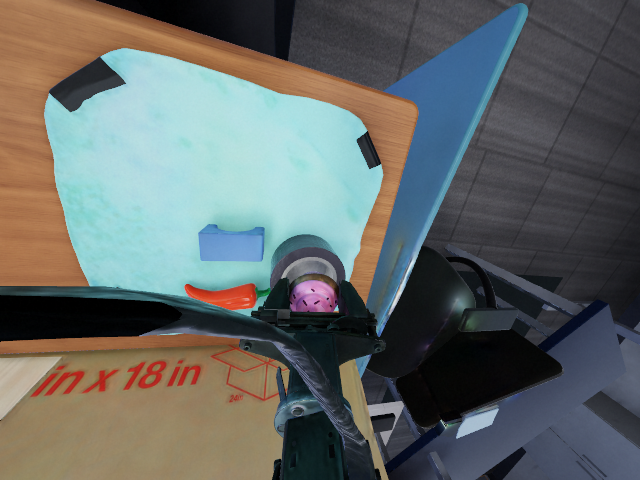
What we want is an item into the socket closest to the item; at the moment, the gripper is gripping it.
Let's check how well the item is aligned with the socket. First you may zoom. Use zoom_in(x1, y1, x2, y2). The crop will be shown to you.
zoom_in(260, 240, 360, 340)
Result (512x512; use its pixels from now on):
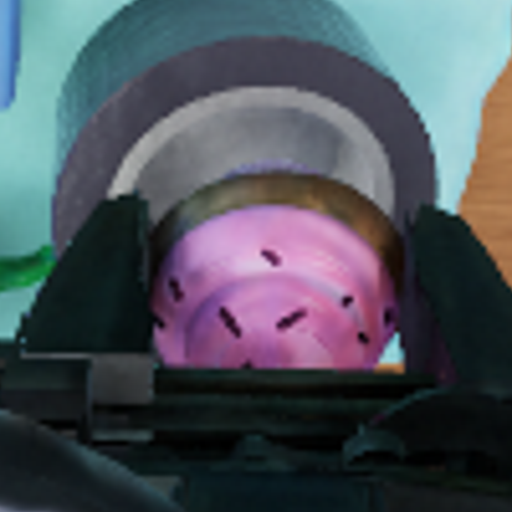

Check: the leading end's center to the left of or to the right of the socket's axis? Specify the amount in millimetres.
right, 3.8 mm

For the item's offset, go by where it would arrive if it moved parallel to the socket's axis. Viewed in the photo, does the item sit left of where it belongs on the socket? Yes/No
No

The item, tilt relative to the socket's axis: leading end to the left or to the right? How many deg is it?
right, 9°
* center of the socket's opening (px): (252, 217)
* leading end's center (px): (272, 219)
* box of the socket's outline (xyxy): [125, 105, 373, 322]
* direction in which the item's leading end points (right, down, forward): [-0.04, -0.37, 0.93]
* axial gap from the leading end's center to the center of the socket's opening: 2.6 mm
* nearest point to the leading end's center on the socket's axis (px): (254, 224)
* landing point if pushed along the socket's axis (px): (270, 212)
